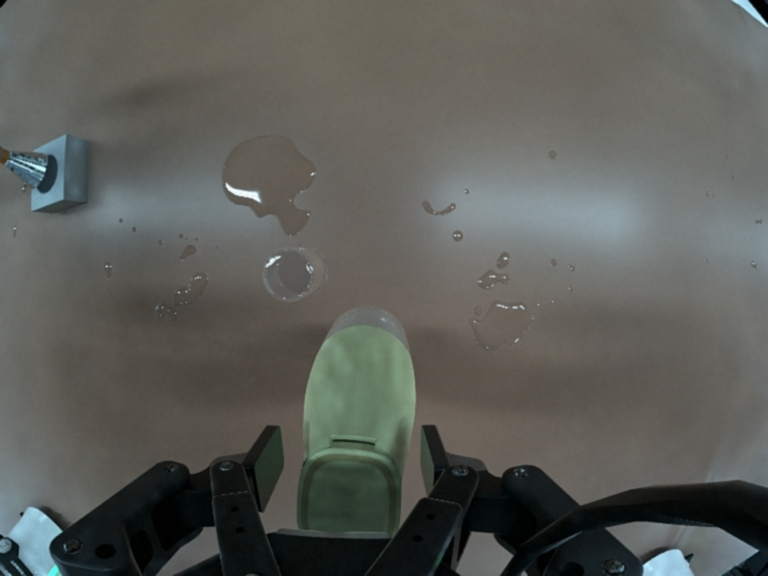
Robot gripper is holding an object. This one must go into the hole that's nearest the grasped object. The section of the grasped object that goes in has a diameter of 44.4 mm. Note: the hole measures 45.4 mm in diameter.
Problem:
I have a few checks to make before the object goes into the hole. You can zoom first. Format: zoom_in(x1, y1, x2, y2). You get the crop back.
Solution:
zoom_in(0, 120, 100, 220)
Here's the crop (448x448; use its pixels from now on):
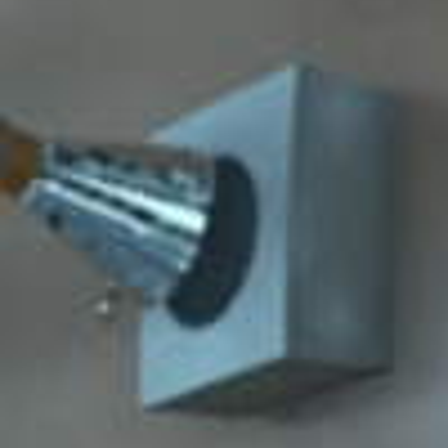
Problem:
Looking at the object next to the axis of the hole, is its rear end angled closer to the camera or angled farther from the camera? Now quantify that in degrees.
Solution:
Farther, 10 degrees
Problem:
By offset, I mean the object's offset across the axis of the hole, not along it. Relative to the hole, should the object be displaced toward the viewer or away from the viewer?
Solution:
Toward the viewer
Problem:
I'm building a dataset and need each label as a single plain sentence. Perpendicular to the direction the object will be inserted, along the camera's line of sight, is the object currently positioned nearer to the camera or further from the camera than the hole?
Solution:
It is positioned further from the camera.
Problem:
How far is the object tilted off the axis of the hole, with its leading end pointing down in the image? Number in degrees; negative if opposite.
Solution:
9
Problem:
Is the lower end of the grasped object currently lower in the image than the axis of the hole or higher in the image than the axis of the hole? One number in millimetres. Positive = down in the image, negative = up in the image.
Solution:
-1.9
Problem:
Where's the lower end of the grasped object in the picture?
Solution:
[170, 228]
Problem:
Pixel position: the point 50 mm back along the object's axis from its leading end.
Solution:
[27, 169]
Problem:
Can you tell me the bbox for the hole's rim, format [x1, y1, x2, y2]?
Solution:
[160, 156, 258, 329]
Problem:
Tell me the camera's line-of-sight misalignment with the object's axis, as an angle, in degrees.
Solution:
65 degrees
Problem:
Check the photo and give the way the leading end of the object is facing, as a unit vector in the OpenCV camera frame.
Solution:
[0.12, 0.09, 0.99]
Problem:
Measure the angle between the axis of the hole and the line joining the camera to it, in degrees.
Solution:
53 degrees
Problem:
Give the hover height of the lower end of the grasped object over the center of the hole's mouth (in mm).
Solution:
6.2 mm
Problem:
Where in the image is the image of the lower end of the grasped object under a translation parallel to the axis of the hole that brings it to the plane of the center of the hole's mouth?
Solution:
[186, 231]
